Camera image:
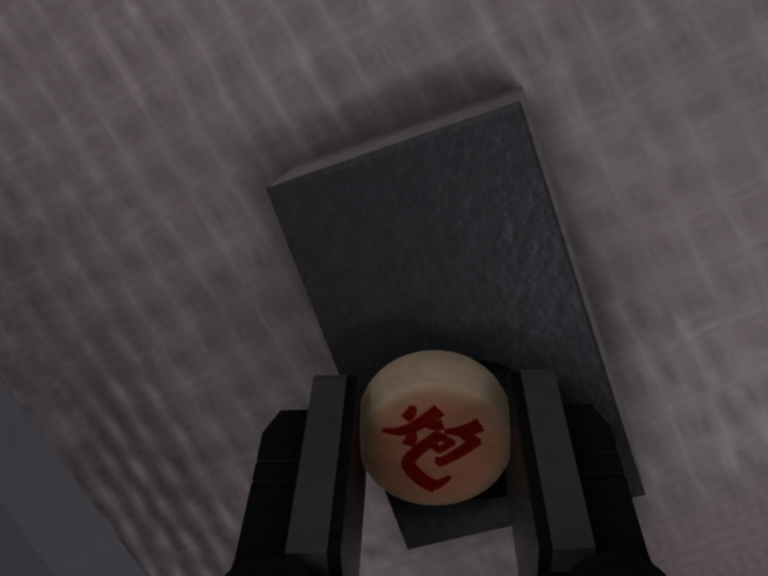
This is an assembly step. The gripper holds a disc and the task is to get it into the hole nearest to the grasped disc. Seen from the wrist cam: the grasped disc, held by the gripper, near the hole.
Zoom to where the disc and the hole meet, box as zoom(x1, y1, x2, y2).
zoom(230, 130, 620, 520)
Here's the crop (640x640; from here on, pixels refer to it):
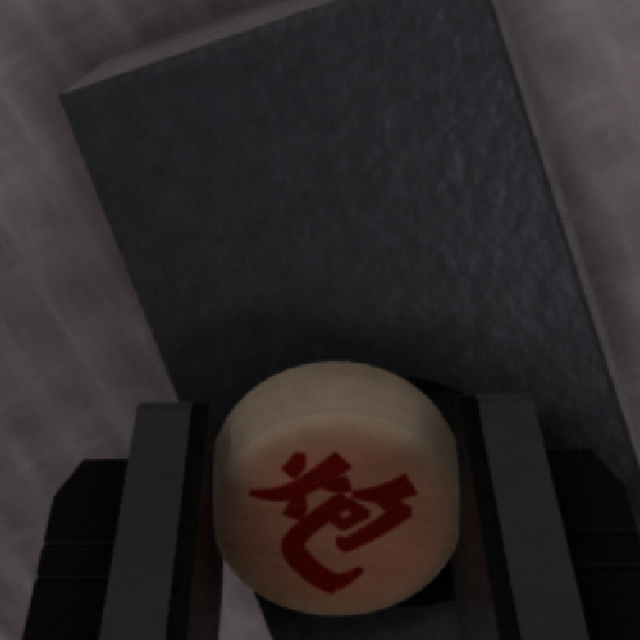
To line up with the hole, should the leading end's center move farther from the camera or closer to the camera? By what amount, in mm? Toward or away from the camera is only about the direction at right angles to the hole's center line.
farther, 6 mm
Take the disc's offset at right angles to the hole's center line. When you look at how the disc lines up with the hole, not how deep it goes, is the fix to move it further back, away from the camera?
Yes
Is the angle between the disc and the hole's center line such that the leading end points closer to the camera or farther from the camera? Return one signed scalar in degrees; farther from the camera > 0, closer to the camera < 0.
-10
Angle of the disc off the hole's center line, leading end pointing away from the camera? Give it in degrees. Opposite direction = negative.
-10
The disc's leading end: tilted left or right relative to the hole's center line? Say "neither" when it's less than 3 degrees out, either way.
left
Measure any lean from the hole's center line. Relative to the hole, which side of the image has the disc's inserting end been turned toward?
Left
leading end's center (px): (334, 456)
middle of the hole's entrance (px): (401, 494)
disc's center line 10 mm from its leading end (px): (336, 520)
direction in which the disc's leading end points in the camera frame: [0.02, -0.47, 0.88]
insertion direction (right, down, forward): [0.15, -0.30, 0.94]
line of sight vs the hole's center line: 26 degrees
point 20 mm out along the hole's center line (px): (388, 592)
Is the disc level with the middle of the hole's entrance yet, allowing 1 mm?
no
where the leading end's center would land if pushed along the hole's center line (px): (341, 427)
